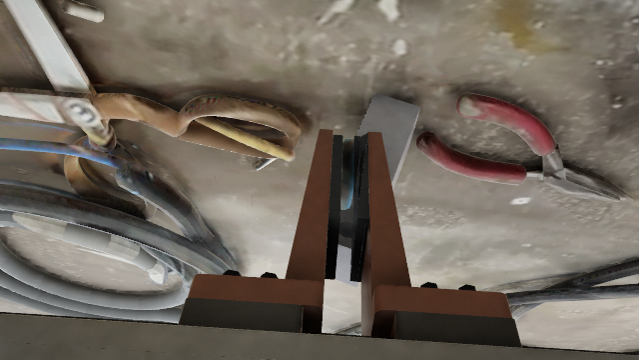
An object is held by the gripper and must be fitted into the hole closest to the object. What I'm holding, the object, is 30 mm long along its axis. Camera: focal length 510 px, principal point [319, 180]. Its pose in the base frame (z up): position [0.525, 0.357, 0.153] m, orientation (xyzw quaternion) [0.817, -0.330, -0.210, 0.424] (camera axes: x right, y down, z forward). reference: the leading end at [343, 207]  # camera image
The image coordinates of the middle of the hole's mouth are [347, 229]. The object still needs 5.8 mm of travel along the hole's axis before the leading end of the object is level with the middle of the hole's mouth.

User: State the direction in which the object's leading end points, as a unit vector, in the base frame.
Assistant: [-0.72, -0.66, 0.22]

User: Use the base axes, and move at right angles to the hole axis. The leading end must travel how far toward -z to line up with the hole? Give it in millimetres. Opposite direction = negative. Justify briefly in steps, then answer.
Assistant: Move to the right ≈ 2.5 mm, along [0.67, -0.74, 0.10]
Move further from the camera ≈ -5.4 mm, along [0.07, -0.07, -1.00]
z: 2.5 × 0.1 + -5.4 × -1.0 = 5.6 mm
=> -5.6

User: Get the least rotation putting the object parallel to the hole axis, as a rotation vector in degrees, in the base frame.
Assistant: [8, -9, -1]

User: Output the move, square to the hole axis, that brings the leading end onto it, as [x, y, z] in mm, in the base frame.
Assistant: [1.3, -1.4, 5.6]

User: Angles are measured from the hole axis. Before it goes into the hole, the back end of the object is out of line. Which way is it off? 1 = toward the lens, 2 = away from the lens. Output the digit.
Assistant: 2

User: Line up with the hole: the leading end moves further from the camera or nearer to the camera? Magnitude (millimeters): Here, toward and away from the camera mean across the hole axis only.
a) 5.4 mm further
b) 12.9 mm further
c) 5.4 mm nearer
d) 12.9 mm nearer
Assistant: c

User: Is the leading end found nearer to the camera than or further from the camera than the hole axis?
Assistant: Further

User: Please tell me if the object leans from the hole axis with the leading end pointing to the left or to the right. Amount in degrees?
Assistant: 2° right

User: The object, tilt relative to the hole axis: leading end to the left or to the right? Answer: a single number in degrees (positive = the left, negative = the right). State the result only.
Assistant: -2

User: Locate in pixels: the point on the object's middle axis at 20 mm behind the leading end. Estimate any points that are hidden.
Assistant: [347, 164]

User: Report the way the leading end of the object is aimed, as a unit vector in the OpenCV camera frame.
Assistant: [-0.03, 0.72, 0.69]

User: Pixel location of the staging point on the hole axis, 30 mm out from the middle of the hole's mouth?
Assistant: [355, 182]

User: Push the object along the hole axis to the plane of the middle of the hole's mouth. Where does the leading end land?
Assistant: [342, 215]
